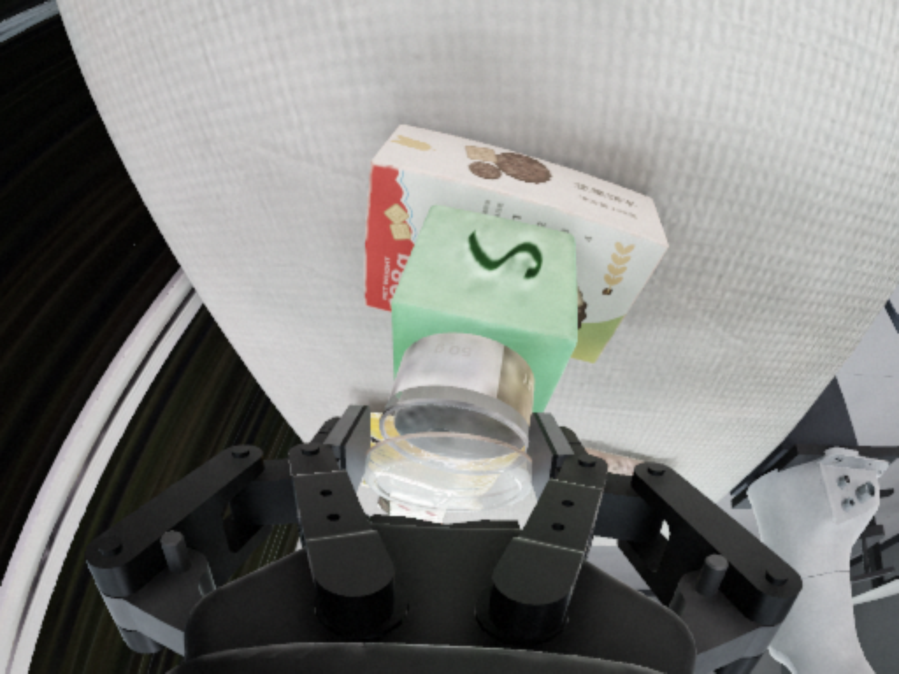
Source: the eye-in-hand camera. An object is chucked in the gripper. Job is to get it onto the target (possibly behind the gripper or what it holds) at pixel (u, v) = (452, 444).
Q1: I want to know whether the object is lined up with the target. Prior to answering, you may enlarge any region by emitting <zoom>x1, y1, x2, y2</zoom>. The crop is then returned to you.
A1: <zoom>300, 310, 610, 620</zoom>
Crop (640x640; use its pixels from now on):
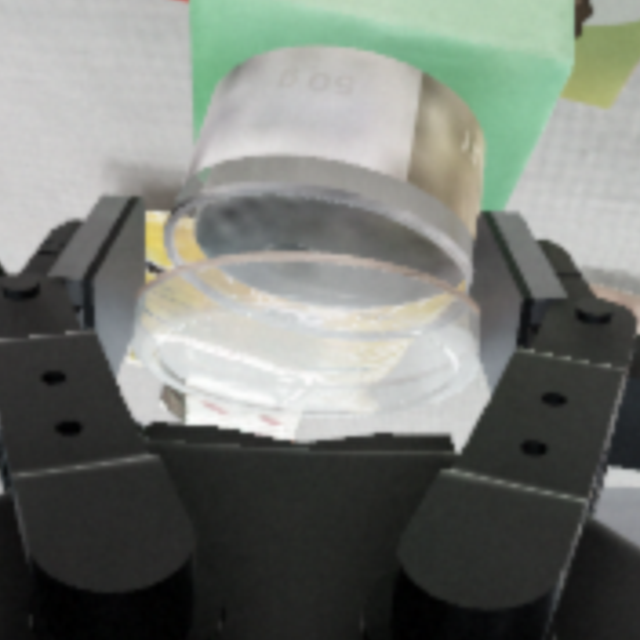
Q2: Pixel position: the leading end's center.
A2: x=308, y=329
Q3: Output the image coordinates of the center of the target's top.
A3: x=316, y=277
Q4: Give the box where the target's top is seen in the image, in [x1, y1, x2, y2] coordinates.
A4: [160, 189, 477, 343]
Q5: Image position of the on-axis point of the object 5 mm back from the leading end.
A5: x=306, y=355
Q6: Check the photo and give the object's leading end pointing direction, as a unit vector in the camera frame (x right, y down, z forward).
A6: [0.05, -0.77, 0.63]
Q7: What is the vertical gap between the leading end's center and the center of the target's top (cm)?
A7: 1.1 cm
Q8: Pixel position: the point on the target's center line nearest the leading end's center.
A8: x=305, y=329
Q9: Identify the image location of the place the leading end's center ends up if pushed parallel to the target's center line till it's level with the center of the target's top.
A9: x=319, y=277
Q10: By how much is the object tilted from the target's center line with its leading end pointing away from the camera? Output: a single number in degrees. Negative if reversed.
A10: -0.7
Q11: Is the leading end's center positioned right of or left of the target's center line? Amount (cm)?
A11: right, 0.1 cm
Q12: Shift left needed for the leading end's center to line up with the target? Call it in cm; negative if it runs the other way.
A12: +0.1
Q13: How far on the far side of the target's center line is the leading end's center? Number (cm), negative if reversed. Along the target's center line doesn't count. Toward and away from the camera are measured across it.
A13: 0.0
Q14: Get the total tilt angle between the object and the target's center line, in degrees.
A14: 7.8°
